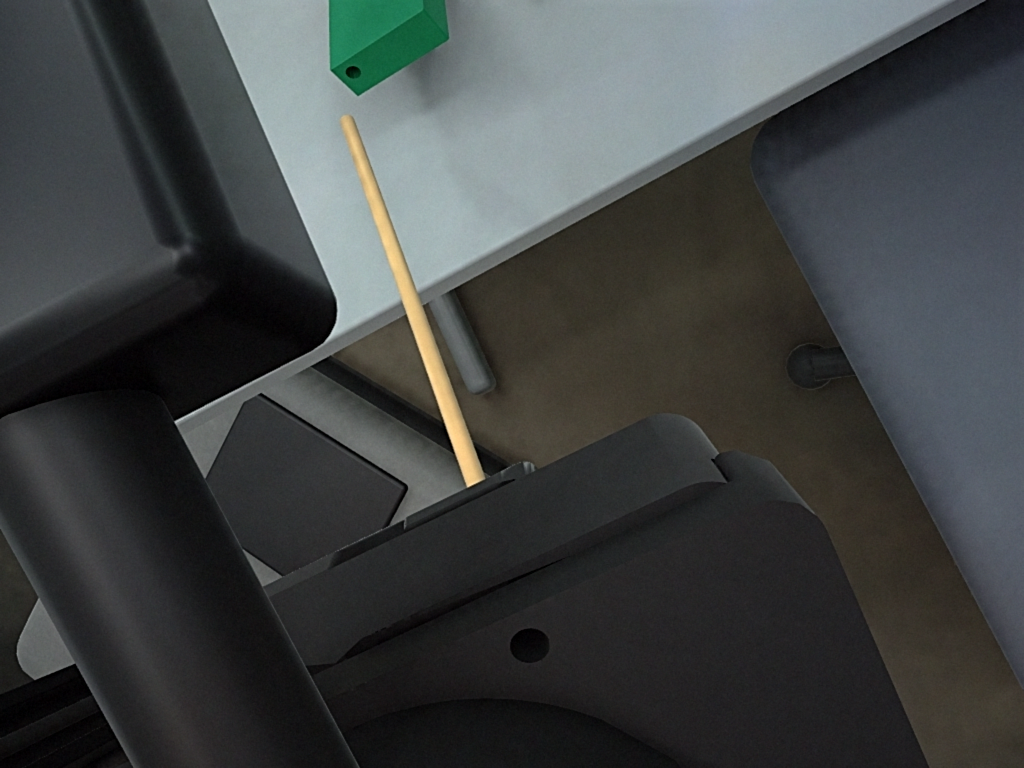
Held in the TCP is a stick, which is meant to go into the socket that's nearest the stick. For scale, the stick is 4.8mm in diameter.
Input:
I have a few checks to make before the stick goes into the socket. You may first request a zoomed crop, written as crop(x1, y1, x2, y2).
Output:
crop(240, 0, 500, 260)
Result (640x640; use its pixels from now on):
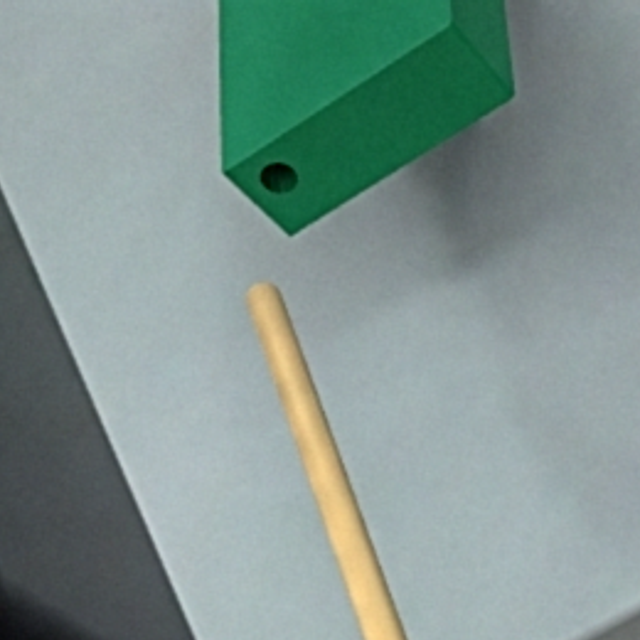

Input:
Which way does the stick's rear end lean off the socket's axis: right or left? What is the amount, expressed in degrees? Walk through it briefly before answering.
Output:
Leading end at (263, 295)
50 mm back along its center line: (352, 547)
If it were straight, that would be at (271, 589)
The difference has a component of 81.6 px right
At about 8.29 px/mm, that's 81.6 / 8.29 = 9.8 mm
Its rear end leans asin(9.8 / 50) = 11° that way, so its leading end points left
Answer: 11° right

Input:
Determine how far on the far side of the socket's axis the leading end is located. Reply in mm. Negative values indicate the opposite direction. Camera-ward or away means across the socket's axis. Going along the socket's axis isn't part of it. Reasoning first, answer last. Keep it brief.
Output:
Leading end at (263, 295), socket at (278, 178)
Gap along the axis ≈ 32.3 mm
Pushed straight in, it lands at (258, 131)
Its miss has a component of 45.5 px closer to the camera
Scale that way ≈ 5.71 px/mm
Offset = 45.5 / 5.71 = 8.0 mm
Answer: -8.0

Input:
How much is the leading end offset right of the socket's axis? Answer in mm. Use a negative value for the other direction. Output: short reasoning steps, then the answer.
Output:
Leading end at (263, 295), socket at (278, 178)
Gap along the axis ≈ 32.3 mm
Pushed straight in, it lands at (258, 131)
Its miss has a component of 19.2 px left
Scale that way ≈ 7.06 px/mm
Offset = 19.2 / 7.06 = 2.7 mm
Answer: -2.7

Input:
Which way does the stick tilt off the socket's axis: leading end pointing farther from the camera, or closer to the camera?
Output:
farther

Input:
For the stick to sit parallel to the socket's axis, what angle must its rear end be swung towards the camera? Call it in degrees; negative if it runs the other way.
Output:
-7

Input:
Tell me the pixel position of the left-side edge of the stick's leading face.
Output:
(245, 297)

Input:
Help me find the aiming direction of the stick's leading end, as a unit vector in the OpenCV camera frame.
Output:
[-0.33, -0.78, 0.53]
